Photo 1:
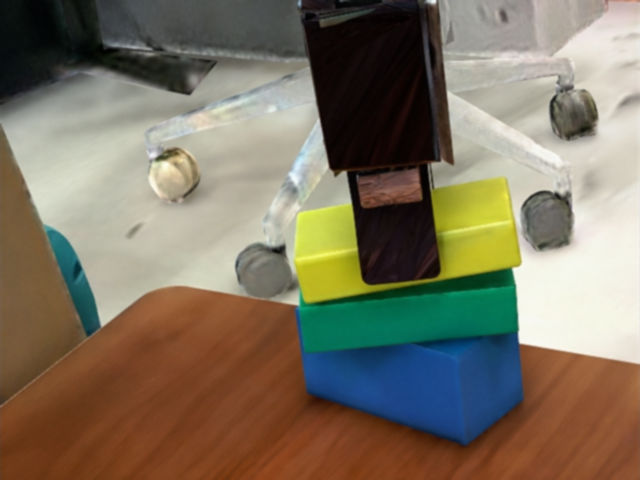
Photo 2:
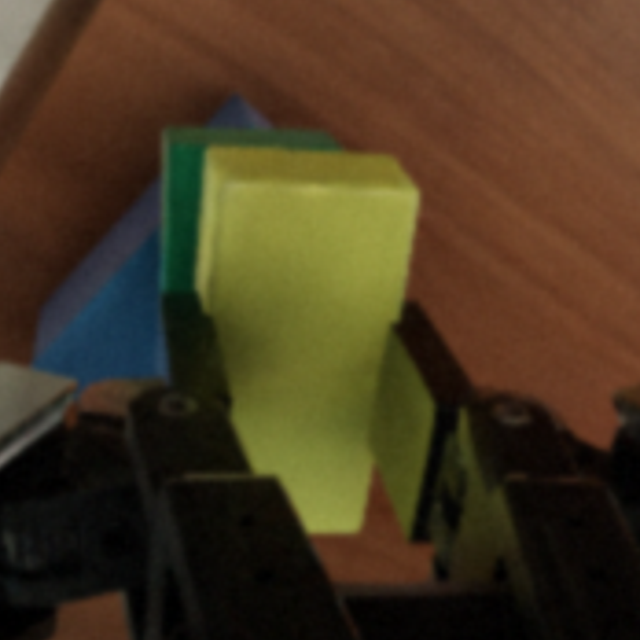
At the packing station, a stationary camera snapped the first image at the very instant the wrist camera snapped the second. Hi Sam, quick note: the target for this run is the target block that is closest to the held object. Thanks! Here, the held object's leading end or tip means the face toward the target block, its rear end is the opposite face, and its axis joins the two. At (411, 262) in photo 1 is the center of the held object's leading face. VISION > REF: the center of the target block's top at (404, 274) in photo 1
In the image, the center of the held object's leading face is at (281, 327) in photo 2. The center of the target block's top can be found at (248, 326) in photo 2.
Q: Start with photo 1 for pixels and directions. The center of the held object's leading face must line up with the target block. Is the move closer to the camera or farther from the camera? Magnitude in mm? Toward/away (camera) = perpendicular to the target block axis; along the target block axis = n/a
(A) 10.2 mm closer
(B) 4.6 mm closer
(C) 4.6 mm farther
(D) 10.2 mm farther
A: C

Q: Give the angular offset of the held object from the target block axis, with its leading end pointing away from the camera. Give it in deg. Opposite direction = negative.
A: 1

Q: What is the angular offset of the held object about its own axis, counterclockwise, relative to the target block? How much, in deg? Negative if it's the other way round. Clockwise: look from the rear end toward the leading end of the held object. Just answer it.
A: -2

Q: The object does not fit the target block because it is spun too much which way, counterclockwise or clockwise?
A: clockwise

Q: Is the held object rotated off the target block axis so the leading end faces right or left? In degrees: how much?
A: 5° right

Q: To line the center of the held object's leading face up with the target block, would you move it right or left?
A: left

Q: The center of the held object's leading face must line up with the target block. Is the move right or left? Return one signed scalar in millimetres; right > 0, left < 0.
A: -2.2

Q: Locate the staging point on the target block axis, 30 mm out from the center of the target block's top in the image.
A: (394, 177)

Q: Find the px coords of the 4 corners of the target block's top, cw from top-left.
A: (298, 263), (506, 241), (517, 285), (298, 308)

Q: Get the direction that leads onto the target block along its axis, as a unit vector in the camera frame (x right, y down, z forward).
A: [0.11, 0.90, 0.43]

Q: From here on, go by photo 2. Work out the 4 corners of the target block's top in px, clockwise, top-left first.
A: (167, 144), (346, 148), (316, 484), (157, 484)

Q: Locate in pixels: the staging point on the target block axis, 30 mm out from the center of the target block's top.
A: (271, 409)

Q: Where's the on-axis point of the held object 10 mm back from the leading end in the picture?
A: (291, 358)

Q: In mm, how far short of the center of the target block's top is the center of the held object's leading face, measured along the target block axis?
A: 5.6 mm

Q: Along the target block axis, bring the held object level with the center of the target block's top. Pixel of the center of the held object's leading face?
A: (277, 314)

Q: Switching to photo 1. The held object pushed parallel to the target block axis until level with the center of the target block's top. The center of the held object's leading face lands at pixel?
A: (413, 280)
